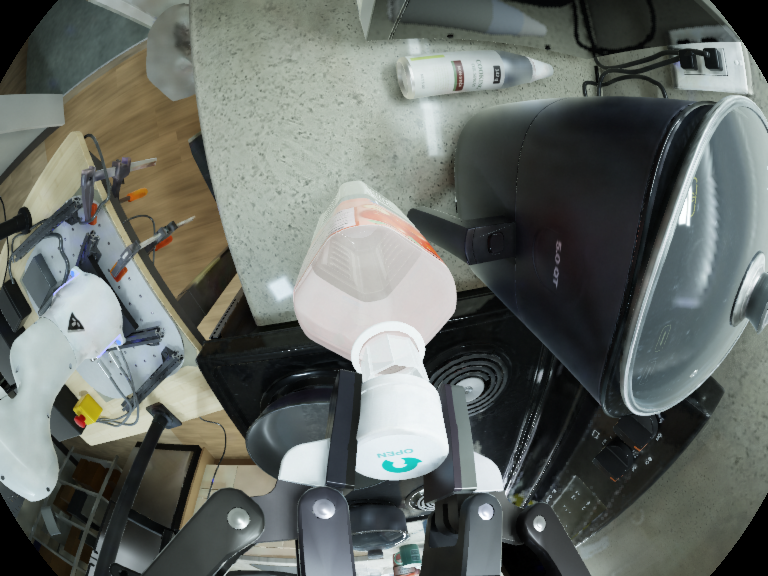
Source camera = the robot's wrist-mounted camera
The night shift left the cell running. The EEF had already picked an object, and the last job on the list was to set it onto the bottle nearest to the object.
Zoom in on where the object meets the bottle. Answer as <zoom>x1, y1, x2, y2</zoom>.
<zoom>270, 270, 470, 470</zoom>
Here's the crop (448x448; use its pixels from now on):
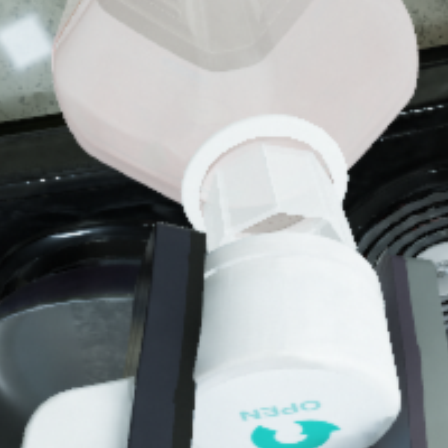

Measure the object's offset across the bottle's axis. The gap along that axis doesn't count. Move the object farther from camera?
Yes

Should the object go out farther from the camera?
Yes

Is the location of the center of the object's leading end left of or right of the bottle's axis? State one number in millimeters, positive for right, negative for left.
-2

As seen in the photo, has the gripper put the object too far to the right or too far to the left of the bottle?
It has put it too far to the left.
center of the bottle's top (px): [284, 261]
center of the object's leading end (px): [278, 304]
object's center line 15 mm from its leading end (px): [287, 385]
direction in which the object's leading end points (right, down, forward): [-0.05, -0.45, 0.89]
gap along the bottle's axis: 13 mm
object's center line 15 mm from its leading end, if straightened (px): [294, 383]
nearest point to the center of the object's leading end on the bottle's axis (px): [297, 319]
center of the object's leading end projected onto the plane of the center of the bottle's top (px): [266, 245]
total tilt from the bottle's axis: 4°
